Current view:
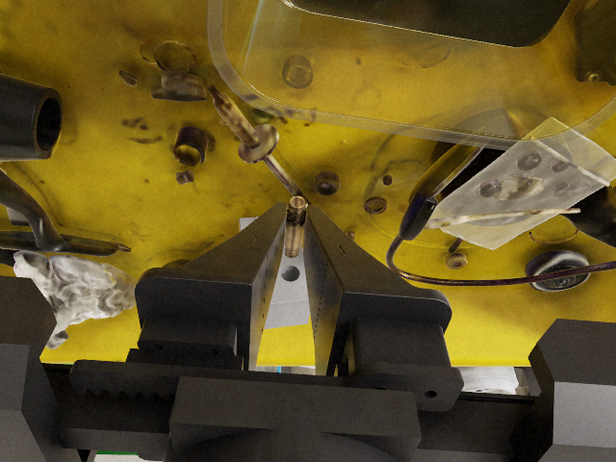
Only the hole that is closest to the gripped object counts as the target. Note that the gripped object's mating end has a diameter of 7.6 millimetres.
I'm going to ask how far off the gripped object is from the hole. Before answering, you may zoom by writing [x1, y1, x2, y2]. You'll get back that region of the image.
[230, 220, 340, 330]
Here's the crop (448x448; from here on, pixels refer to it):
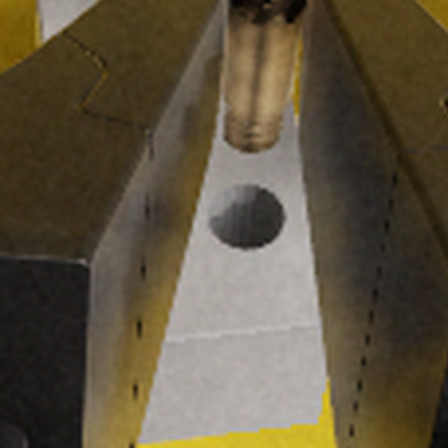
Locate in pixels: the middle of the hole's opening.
(246, 216)
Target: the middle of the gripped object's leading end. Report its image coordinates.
(251, 126)
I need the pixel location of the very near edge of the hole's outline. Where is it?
(242, 250)
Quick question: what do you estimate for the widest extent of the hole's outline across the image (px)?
79
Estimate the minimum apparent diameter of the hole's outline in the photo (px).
66
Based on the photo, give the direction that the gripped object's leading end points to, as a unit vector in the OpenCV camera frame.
[-0.10, 0.60, 0.80]
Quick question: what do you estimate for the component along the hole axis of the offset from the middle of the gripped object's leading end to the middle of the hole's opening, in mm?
12
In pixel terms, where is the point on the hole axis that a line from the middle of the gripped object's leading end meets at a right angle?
(253, 152)
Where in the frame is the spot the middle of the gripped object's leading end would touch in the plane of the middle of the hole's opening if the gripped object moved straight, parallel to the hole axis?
(244, 191)
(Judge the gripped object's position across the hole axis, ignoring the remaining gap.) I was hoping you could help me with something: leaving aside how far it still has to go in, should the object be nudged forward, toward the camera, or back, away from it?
forward
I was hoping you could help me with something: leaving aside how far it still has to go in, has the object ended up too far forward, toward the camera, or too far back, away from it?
back
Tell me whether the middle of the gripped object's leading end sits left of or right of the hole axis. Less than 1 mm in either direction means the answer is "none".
none
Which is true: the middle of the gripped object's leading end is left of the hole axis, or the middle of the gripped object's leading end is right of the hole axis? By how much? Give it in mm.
1 mm left
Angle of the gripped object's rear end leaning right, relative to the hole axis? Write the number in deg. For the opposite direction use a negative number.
1
